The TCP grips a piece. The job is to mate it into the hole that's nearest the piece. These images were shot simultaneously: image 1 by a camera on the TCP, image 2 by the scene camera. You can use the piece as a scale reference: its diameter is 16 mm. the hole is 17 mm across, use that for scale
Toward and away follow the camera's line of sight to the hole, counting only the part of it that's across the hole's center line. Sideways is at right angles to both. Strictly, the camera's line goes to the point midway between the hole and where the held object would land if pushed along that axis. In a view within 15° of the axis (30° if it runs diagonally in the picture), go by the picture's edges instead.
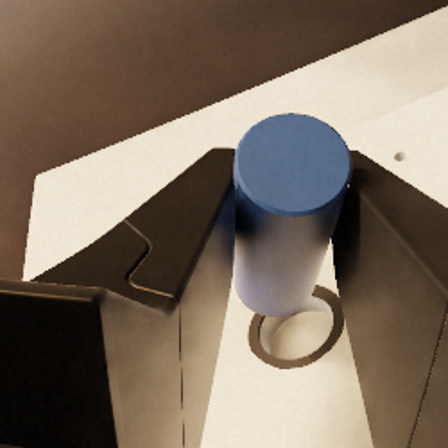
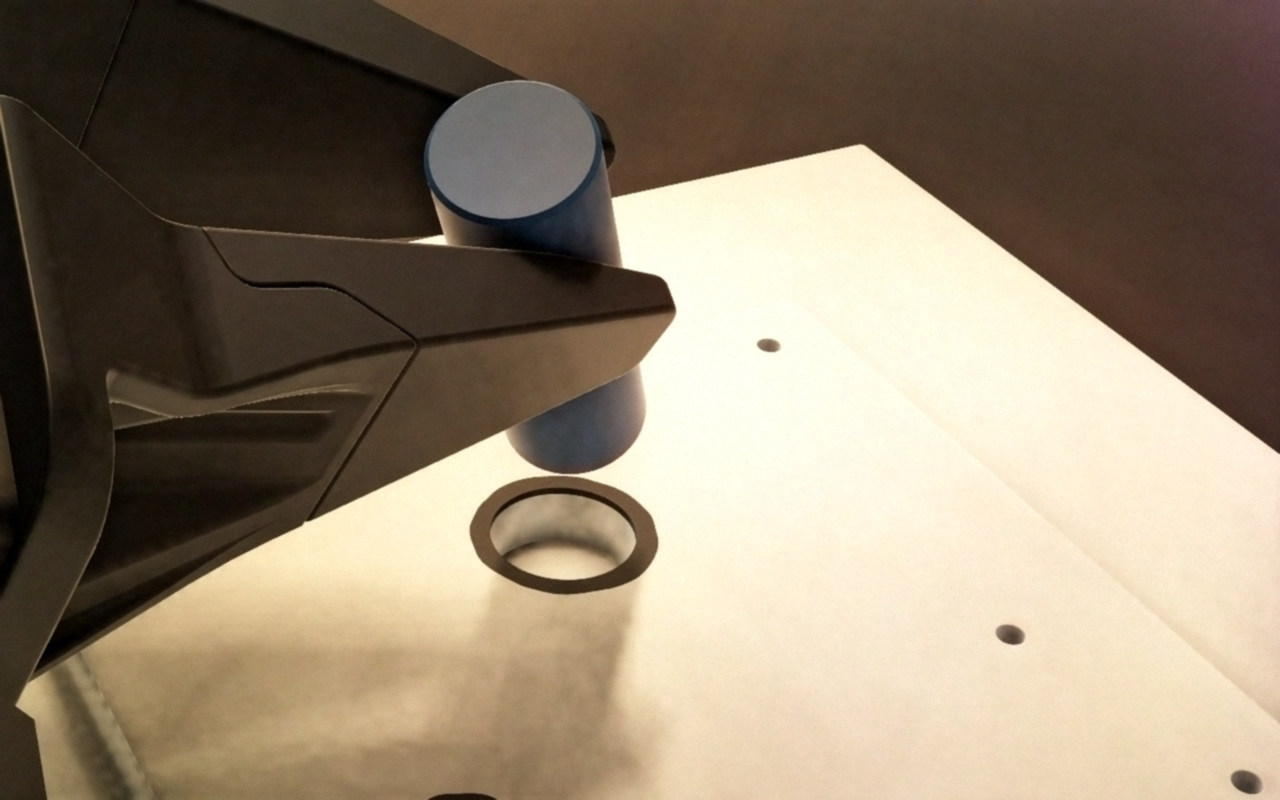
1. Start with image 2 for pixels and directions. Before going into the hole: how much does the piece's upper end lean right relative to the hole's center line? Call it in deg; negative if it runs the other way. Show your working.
Lower end at [574, 411]
30 mm back along its center line: [539, 264]
If it were straight, that would be at [592, 172]
The difference has a component of 44.8 px left
At about 10.02 px/mm, that's 44.8 / 10.02 = 4.5 mm
Its upper end leans asin(4.5 / 30) = 9° that way, so its lower end points right
Answer: -9
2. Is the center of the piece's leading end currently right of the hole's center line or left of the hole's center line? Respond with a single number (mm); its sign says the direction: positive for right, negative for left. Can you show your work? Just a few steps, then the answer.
Lower end at [574, 411], hole at [563, 532]
Gap along the axis ≈ 18.3 mm
Pushed straight in, it lands at [564, 540]
Its miss has a component of 2.1 px right
Scale that way ≈ 8.6 px/mm
Offset = 2.1 / 8.6 = 0.2 mm
Answer: 0.2
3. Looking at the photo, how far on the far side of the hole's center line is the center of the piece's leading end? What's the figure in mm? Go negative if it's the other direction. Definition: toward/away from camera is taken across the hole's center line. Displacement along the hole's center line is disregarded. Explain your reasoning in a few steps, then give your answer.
Image 2: lower end at [574, 411], hole at [563, 532]
Image 1: lower end at [274, 279], hole at [295, 325]
Let g be the gap along the axis, d the offset away from image 2's camera, and s the offset to the right in image 2
s ≈ 0.2 mm
In image 2 it looks 13.4 mm out along the axis: 0.78 g + 0.62 d = 13.4
In image 1 it looks 1.3 mm across the axis (right is positive): -0.7 d + 0.71 s = 1.3
Solving: g = 18.5 mm, d = -1.7 mm
Answer: -1.7
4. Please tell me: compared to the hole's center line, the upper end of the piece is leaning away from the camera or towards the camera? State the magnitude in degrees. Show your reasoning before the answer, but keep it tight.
If it were straight, the piece would be seen about 55° from end-on
It's seen about 29° from end-on
Its upper end leans 55 - 29 = 26° towards the camera, so its lower end points away from the camera
Answer: 26° towards
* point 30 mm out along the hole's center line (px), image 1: [246, 245]
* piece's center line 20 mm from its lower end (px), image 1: [280, 242]
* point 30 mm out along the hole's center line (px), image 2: [579, 315]
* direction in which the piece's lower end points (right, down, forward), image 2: [0.09, 0.48, 0.87]
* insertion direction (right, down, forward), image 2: [-0.08, 0.82, 0.57]
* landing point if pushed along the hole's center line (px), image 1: [302, 325]
